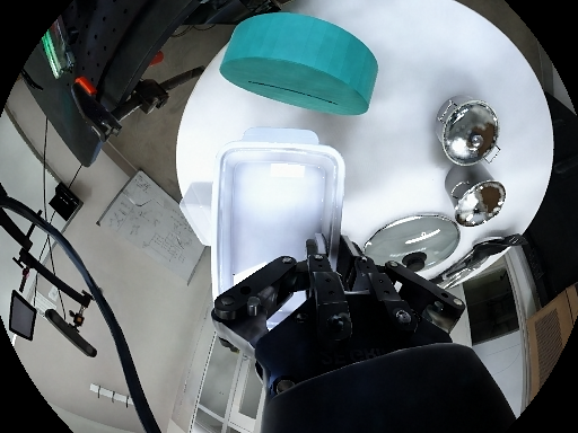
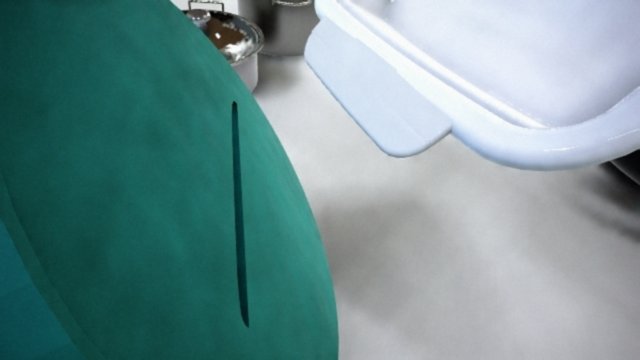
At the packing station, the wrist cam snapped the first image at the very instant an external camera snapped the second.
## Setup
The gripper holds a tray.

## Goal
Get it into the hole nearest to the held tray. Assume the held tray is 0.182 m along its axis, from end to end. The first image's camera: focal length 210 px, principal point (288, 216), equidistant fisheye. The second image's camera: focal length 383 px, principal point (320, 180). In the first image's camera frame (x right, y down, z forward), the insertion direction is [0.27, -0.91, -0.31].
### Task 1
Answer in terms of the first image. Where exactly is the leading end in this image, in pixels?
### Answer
(281, 127)
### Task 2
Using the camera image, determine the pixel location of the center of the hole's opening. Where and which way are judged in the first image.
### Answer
(293, 91)
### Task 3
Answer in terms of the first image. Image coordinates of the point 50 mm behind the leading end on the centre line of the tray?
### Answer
(276, 192)
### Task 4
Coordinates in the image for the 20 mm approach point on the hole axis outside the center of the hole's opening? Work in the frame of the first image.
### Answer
(286, 113)
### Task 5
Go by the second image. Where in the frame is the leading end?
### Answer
(336, 100)
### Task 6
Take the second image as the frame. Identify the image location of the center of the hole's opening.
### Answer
(237, 183)
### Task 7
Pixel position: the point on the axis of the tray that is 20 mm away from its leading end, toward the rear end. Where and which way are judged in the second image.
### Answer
(403, 35)
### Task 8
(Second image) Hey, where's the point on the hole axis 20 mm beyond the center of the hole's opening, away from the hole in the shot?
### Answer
(304, 150)
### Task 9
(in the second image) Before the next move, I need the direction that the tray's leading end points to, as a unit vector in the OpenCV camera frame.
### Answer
[-0.71, 0.67, 0.21]
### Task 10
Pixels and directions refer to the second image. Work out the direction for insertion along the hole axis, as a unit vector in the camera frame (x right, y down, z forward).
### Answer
[-0.89, 0.42, 0.21]
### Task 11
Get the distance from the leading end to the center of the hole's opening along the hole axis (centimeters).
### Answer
3.3 cm
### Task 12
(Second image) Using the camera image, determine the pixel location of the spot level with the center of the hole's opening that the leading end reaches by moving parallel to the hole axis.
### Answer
(215, 162)
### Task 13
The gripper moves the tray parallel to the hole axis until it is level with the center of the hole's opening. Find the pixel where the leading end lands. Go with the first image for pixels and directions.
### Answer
(293, 87)
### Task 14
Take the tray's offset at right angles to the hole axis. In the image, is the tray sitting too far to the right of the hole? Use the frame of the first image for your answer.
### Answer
No
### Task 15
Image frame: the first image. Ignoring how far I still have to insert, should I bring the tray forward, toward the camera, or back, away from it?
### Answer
I should bring it back.
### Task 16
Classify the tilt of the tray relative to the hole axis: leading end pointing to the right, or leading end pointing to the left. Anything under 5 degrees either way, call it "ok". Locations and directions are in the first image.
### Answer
Left
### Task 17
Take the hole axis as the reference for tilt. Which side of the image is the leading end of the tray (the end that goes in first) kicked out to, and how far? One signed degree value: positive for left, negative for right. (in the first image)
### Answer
11°
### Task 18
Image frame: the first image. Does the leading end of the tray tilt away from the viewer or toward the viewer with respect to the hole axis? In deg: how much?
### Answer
Away, 14 degrees
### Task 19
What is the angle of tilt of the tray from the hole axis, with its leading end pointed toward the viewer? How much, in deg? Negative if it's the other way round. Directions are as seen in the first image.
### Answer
-14
